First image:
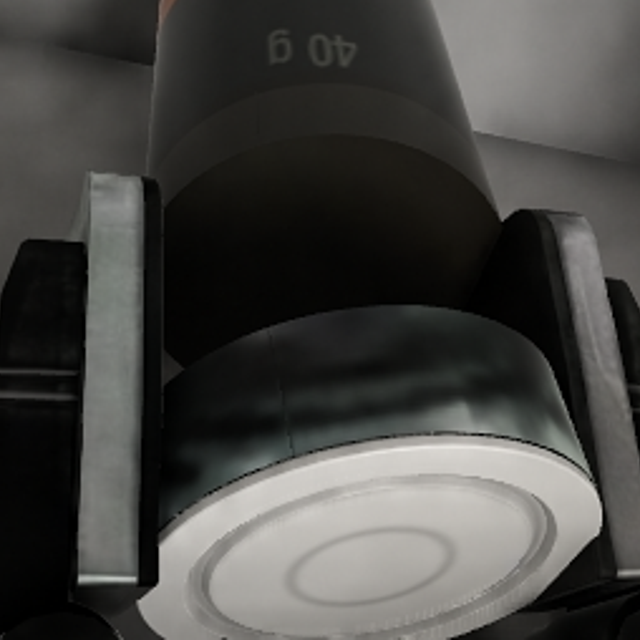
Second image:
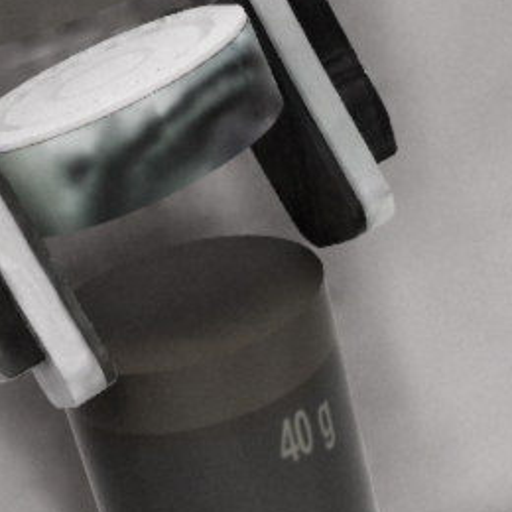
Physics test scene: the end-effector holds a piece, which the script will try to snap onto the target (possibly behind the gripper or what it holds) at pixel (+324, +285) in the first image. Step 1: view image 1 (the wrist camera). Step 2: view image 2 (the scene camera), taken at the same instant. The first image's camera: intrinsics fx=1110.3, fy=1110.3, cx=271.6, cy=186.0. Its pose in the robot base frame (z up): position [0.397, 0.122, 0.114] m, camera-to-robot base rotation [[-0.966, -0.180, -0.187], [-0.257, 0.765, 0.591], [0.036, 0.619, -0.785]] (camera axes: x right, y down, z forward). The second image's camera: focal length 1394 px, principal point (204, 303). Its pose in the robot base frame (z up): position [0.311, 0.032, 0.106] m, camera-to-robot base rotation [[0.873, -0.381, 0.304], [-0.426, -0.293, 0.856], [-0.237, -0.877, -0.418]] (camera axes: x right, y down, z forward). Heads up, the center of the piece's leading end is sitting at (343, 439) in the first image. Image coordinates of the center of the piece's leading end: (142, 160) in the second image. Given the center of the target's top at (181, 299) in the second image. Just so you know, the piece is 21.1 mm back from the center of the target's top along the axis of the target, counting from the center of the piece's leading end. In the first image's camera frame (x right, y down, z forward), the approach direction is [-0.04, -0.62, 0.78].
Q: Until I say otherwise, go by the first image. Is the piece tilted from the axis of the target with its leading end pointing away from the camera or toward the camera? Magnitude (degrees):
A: Toward, 9 degrees
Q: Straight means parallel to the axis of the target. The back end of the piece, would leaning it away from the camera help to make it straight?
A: No
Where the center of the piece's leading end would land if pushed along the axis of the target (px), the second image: (181, 300)
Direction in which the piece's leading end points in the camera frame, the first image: [-0.14, -0.72, 0.68]
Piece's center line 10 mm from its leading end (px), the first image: (364, 539)
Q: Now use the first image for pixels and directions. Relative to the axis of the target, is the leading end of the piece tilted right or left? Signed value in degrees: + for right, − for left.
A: -5
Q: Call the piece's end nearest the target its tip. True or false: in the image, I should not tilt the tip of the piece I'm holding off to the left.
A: True
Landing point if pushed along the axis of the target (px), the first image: (326, 283)
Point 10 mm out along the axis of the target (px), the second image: (163, 234)
